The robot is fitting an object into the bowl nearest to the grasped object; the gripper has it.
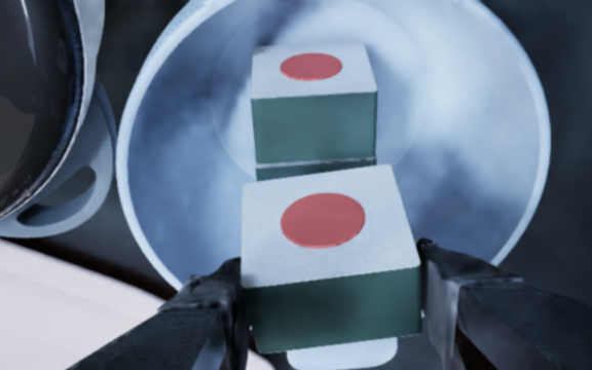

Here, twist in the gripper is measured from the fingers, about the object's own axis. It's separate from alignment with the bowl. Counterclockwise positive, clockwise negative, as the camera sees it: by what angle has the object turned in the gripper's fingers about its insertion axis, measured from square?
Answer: 4.5°

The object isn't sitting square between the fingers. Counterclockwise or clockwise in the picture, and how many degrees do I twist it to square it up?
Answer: Clockwise, 4.5°

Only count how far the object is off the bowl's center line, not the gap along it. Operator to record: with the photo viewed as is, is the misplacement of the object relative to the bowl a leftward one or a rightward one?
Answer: Leftward

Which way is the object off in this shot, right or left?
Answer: It's off to the left.

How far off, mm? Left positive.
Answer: 5.1 mm

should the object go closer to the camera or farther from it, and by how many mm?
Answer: farther from the camera, 6.8 mm

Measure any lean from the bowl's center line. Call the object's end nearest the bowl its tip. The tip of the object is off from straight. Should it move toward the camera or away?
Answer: away
